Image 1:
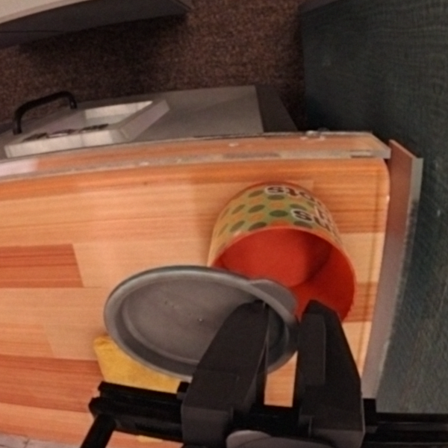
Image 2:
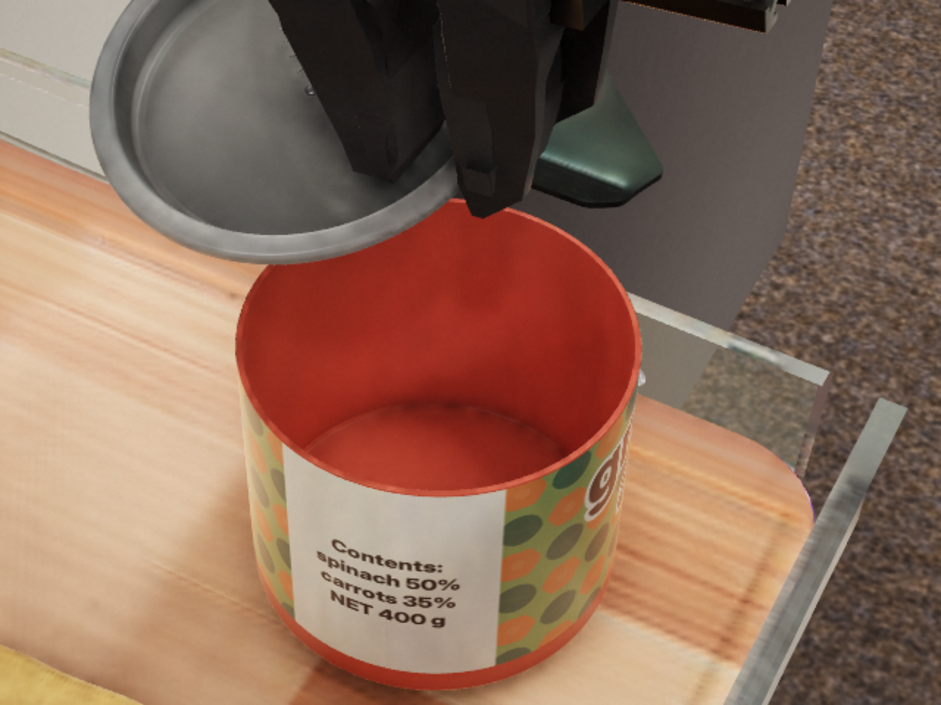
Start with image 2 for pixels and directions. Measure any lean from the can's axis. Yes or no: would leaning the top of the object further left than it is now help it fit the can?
no
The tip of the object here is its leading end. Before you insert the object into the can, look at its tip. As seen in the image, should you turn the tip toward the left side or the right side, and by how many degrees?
The left side, 11 degrees
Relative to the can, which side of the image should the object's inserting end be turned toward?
Left
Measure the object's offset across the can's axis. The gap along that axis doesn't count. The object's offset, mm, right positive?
-19.1 mm
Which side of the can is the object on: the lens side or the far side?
the far side
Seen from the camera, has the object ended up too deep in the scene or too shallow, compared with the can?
Too deep
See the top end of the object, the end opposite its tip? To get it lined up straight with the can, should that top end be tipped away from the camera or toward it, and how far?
Away from the camera, 13 degrees.
